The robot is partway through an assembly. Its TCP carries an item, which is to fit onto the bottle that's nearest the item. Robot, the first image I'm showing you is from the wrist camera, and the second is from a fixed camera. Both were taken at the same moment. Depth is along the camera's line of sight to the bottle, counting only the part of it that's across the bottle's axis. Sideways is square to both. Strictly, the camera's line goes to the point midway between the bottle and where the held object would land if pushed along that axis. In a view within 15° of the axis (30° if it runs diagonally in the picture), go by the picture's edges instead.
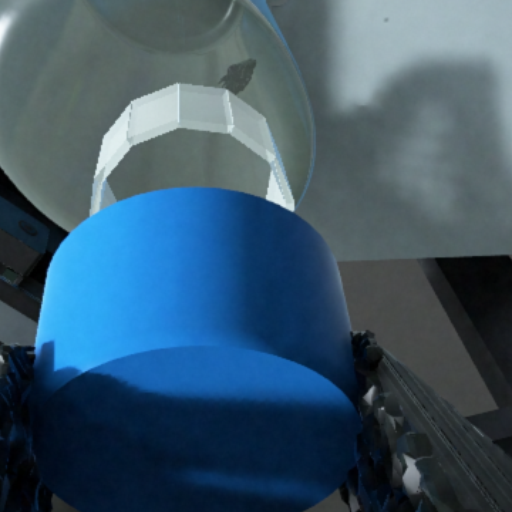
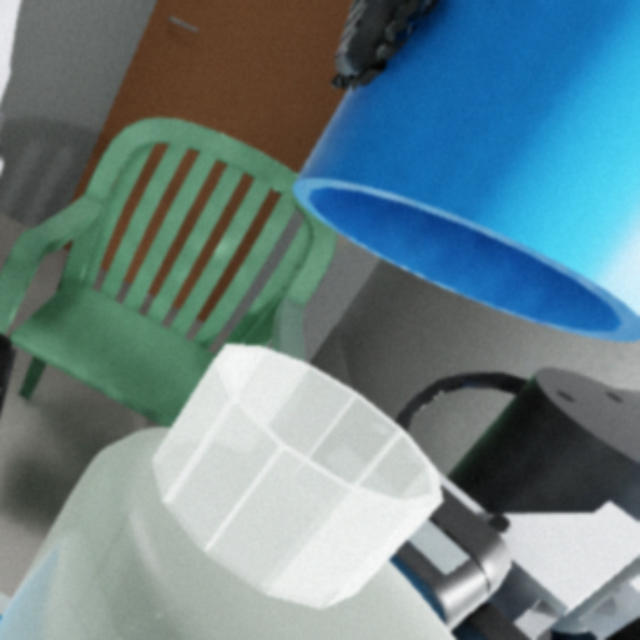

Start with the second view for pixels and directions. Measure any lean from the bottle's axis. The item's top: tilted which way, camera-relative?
Away from the camera.
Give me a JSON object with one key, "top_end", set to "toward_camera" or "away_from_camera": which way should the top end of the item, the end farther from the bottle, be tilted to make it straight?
{"top_end": "toward_camera"}
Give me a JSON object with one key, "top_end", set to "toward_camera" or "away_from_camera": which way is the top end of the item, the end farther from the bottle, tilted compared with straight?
{"top_end": "away_from_camera"}
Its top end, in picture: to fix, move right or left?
right
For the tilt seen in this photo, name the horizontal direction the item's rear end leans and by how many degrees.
Left, 5°
